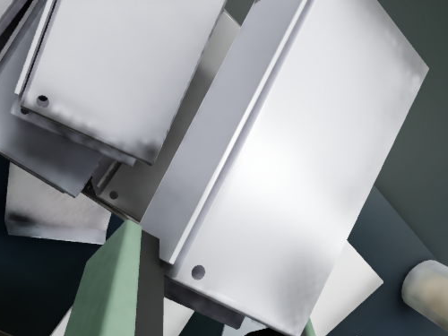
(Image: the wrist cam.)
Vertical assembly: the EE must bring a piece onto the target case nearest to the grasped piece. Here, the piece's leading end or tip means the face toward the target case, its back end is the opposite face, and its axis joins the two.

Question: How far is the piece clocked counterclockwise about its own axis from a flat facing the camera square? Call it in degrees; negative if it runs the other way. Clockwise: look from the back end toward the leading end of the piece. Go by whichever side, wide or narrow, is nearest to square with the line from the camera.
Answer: -31
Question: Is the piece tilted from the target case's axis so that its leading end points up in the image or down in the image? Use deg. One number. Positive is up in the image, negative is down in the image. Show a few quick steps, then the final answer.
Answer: Leading end at [252, 163]
30 mm back along its center line: [309, 163]
If it were straight, that would be at [294, 184]
The difference has a component of 25.6 px up in the image
At about 3.54 px/mm, that's 25.6 / 3.54 = 7.2 mm
Its back end leans asin(7.2 / 30) = 14° that way, so its leading end points down in the image
So: -14
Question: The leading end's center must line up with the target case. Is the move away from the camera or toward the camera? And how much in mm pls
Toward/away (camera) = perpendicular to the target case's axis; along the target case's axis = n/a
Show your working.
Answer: Leading end at [252, 163], target case at [198, 137]
Gap along the axis ≈ 61.9 mm
Pushed straight on, it lands at [198, 137]
Its miss has a component of 0.4 px toward the camera
Scale that way ≈ 2.01 px/mm
Offset = 0.4 / 2.01 = 0.2 mm
So: 0.2 mm away
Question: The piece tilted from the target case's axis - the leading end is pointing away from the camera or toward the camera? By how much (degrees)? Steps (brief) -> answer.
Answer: Leading end at [252, 163]
30 mm back along its center line: [309, 163]
If it were straight, that would be at [294, 184]
The difference has a component of 5.3 px away from the camera
At about 2.85 px/mm, that's 5.3 / 2.85 = 1.9 mm
Its back end leans asin(1.9 / 30) = 4° that way, so its leading end points toward the camera
So: 4 deg toward
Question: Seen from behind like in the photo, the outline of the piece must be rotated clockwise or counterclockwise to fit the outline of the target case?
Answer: clockwise
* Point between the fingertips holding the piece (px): [208, 286]
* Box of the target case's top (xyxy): [102, 15, 294, 244]
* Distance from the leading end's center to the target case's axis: 0.3 mm
